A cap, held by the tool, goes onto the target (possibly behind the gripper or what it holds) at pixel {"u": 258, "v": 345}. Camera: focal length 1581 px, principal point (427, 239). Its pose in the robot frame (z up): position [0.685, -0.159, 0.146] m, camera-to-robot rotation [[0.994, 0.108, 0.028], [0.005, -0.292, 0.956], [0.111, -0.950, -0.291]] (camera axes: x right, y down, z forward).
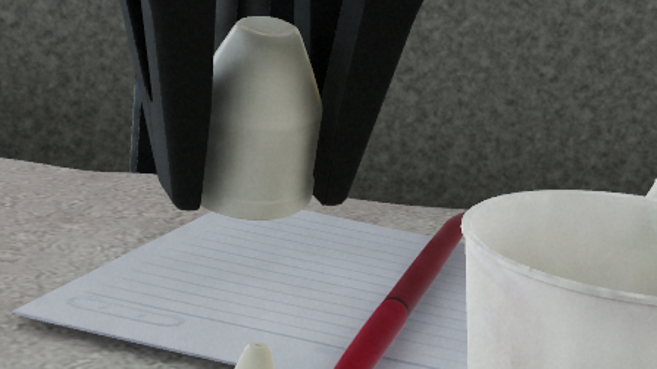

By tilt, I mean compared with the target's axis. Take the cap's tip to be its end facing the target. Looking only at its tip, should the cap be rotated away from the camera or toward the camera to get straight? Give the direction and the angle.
Toward the camera, 12.7°

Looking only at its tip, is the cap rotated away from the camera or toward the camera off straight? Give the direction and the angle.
Away from the camera, 12.7°

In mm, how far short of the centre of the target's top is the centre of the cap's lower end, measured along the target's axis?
24.8 mm

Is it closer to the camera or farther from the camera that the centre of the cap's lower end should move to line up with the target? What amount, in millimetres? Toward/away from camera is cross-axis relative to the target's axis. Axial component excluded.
farther, 0.6 mm

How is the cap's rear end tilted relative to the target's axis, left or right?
right

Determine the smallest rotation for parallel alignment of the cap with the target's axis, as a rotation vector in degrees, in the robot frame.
[-12, -4, 0]

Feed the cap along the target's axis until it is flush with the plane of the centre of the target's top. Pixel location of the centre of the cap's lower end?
(233, 345)

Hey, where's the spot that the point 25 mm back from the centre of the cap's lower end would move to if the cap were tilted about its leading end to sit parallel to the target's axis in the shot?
(260, 19)

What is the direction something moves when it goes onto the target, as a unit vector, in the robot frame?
[0.00, 0.00, -1.00]

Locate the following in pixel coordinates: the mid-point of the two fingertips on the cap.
(251, 199)

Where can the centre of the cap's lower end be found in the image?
(246, 188)

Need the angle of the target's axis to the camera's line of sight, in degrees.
68.7°

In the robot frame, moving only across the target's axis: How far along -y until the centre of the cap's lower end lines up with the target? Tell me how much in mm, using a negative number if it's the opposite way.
-0.9
